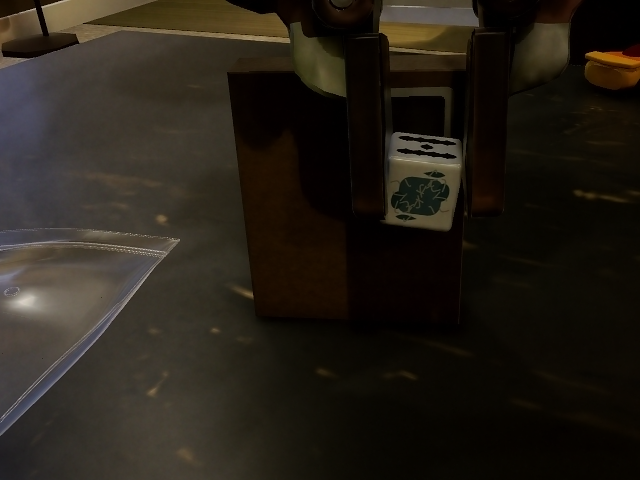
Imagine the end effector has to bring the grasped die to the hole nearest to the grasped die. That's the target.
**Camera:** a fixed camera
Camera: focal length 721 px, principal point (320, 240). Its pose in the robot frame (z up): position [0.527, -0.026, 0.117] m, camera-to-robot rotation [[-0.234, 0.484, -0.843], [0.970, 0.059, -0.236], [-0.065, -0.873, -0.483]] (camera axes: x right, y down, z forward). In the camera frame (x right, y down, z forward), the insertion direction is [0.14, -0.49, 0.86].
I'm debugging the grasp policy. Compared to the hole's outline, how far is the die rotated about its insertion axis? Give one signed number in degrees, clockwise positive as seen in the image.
8°

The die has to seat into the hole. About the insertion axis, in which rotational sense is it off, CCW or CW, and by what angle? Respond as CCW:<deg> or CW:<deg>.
CW:8

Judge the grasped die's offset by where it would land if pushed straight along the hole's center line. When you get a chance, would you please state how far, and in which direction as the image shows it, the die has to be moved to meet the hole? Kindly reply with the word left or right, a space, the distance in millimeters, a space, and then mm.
left 4.1 mm

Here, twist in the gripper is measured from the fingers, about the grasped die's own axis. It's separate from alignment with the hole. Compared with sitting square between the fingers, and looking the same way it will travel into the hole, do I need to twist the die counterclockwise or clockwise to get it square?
counterclockwise

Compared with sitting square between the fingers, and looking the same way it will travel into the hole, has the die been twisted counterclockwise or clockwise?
clockwise

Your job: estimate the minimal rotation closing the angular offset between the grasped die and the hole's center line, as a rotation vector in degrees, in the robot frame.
[0, 0, 0]

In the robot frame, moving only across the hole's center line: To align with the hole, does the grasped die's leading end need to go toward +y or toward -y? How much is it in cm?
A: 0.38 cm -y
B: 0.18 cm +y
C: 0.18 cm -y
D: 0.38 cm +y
A

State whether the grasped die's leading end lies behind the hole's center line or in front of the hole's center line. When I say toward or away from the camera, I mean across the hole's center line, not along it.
behind

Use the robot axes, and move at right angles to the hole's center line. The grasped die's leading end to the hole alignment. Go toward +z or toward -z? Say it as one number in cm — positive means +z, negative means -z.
0.43
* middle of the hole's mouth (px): (406, 133)
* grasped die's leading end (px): (421, 166)
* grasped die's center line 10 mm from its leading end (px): (420, 185)
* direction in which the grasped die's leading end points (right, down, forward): [0.14, -0.48, 0.86]
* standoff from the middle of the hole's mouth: 0.99 cm
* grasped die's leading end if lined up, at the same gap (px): (404, 149)
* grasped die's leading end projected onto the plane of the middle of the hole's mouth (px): (422, 150)
